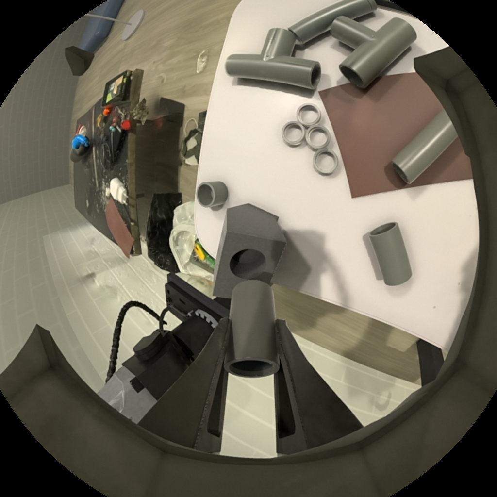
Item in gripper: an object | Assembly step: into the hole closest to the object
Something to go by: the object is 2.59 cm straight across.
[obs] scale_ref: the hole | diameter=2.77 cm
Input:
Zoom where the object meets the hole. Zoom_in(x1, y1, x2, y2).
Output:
zoom_in(120, 170, 340, 390)
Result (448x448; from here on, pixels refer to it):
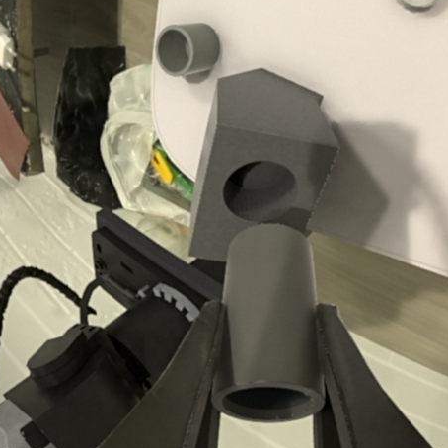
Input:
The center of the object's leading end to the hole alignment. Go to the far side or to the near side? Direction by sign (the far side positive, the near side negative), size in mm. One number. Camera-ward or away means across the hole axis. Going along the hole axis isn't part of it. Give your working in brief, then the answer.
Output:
Leading end at (270, 253), hole at (260, 192)
Gap along the axis ≈ 29.3 mm
Pushed straight in, it lands at (261, 196)
Its miss has a component of 3.9 px to the far side
Scale that way ≈ 2.16 px/mm
Offset = 3.9 / 2.16 = 1.8 mm
So: -1.8
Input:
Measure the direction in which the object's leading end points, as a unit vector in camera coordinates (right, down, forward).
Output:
[0.02, -0.54, 0.84]
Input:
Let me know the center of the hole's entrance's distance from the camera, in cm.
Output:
14.6 cm
